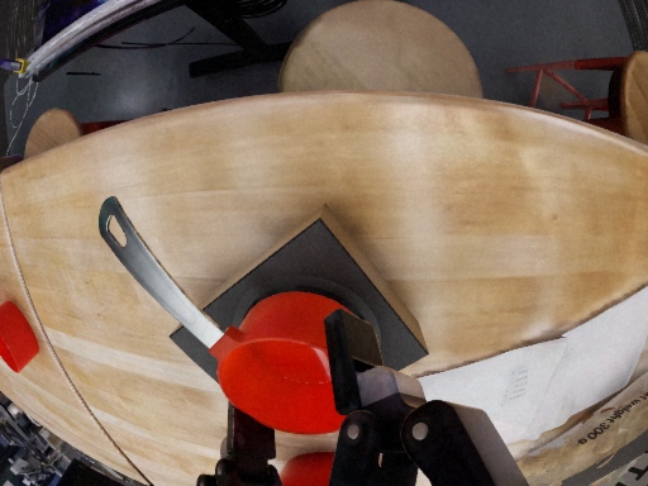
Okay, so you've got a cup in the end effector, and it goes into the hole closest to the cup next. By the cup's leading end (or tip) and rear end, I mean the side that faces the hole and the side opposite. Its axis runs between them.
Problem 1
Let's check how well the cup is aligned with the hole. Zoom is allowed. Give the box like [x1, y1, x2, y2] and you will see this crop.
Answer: [190, 180, 410, 400]
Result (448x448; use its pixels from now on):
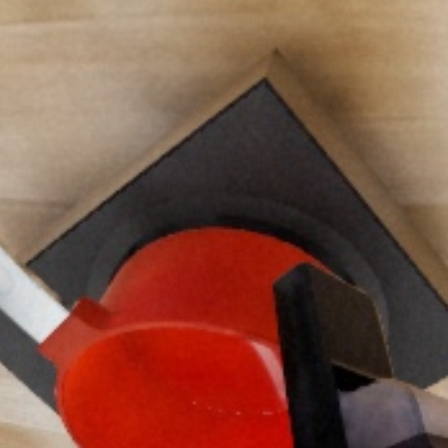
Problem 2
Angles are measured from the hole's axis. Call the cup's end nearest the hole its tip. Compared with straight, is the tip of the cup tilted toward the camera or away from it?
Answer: The tip is tilted 2.8° toward the camera.
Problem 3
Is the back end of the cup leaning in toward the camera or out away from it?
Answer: away
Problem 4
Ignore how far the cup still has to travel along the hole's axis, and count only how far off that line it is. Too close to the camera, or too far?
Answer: Too close.
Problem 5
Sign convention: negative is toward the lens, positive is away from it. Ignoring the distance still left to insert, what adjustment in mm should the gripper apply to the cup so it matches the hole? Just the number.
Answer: 4.3
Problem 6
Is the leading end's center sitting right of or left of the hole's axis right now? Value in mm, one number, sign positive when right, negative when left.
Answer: 0.0
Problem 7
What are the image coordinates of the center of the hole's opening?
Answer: [233, 331]
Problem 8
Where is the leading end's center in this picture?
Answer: [233, 331]
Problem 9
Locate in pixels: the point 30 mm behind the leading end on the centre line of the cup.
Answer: [208, 428]
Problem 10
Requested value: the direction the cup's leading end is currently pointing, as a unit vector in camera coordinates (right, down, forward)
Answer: [0.11, -0.37, 0.92]
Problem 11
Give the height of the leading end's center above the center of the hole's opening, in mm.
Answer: 5.3 mm
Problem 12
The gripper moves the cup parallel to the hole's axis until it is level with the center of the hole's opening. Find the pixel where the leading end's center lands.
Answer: [236, 318]
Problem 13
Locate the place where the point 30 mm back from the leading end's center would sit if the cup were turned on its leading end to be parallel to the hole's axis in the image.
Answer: [212, 425]
